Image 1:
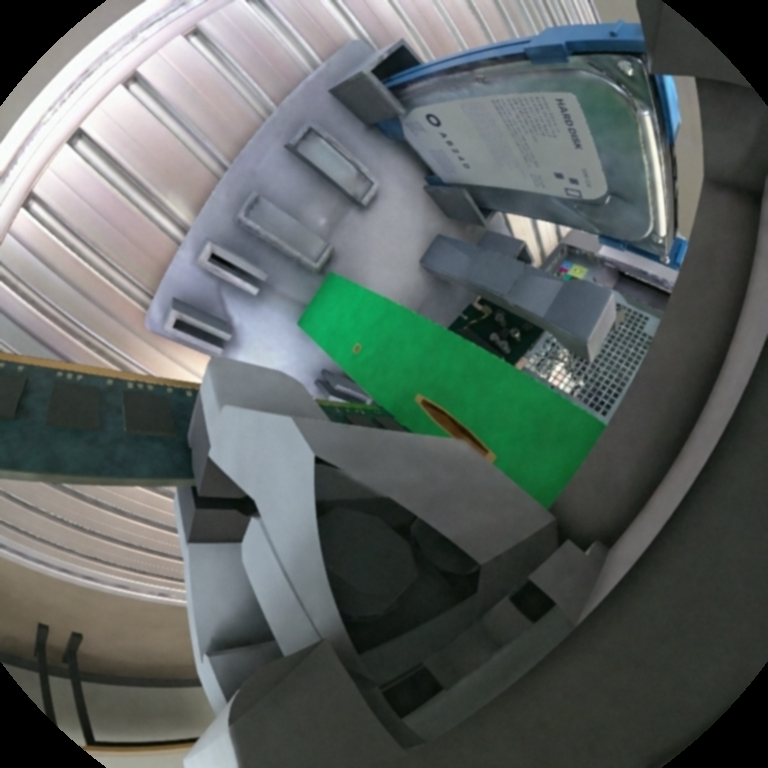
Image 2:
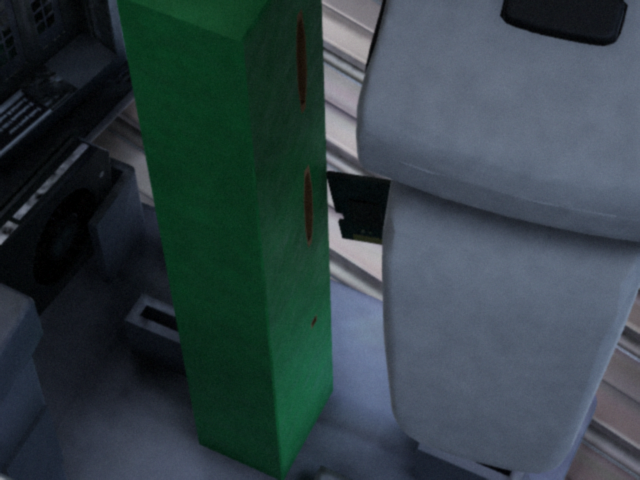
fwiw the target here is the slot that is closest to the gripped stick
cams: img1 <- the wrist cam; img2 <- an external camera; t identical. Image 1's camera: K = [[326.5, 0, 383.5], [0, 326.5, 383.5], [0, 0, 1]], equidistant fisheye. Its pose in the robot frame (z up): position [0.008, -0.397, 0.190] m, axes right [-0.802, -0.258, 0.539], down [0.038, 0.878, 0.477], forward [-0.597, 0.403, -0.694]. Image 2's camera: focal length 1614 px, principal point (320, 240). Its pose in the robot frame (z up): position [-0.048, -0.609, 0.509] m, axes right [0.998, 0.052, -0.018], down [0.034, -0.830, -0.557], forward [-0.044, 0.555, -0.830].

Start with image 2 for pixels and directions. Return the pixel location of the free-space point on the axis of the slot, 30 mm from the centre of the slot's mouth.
(405, 246)
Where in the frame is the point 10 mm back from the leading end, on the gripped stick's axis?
(367, 210)
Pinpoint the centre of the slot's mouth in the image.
(308, 207)
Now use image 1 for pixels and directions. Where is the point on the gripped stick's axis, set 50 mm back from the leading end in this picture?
(288, 428)
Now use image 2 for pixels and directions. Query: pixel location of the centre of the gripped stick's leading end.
(334, 205)
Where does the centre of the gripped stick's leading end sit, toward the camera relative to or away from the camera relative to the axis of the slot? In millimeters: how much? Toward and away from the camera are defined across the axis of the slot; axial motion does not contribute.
away, 14.5 mm
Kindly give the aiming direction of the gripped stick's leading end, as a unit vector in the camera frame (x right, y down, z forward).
[-0.93, -0.16, 0.32]
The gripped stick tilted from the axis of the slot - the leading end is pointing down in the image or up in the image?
down
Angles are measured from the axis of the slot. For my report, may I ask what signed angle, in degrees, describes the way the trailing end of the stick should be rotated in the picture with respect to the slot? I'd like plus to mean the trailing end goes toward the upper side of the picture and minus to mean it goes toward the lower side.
-11°
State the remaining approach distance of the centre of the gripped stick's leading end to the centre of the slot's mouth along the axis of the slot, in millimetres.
3.0 mm
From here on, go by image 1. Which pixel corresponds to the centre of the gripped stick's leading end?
(409, 431)
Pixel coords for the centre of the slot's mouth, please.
(451, 425)
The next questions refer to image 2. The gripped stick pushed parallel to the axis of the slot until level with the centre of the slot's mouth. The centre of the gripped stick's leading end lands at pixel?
(325, 201)
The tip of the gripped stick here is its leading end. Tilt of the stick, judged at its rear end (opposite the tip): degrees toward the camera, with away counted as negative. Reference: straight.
4°
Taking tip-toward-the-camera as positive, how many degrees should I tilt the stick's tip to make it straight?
4 degrees
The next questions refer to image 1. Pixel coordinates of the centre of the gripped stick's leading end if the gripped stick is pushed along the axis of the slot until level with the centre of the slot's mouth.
(414, 433)
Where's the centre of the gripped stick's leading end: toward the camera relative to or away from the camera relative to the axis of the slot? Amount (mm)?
away, 13.1 mm
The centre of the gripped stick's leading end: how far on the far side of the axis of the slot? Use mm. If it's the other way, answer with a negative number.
+13.1
